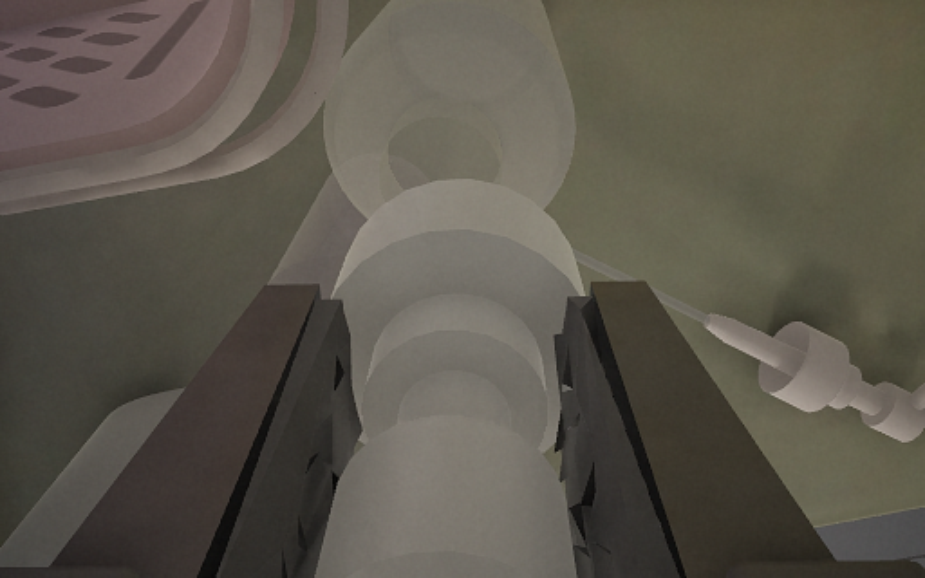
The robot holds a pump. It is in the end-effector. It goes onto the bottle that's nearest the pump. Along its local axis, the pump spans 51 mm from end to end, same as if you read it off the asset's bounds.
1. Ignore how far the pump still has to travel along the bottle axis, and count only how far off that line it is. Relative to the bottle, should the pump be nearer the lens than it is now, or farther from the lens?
Farther

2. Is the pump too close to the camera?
Yes.

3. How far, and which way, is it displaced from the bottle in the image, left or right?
5 mm right

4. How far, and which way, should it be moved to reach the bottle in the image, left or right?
5 mm left

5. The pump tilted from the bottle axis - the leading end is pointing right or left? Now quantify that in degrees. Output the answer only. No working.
left, 1°
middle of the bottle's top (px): (444, 152)
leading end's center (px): (460, 291)
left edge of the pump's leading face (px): (342, 274)
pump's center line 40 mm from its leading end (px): (443, 557)
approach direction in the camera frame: [0.04, -0.42, 0.91]
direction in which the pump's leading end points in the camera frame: [0.03, -0.43, 0.90]
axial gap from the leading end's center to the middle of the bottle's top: 61 mm
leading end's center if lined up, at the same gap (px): (412, 313)
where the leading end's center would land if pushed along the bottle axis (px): (475, 137)
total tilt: 1°
